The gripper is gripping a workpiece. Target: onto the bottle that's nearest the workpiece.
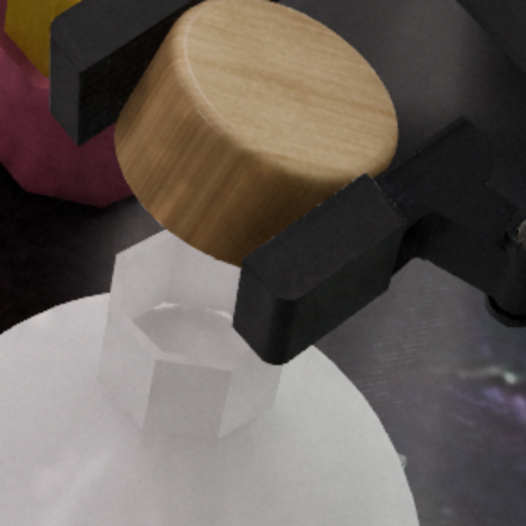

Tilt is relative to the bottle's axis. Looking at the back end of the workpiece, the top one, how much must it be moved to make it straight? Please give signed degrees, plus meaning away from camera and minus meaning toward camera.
-5.0°
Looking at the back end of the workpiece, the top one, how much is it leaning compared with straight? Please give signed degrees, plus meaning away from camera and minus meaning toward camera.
+5.0°
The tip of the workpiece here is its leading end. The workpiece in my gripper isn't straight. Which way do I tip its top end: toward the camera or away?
Toward the camera.
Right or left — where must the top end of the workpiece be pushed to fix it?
It must be pushed to the left.
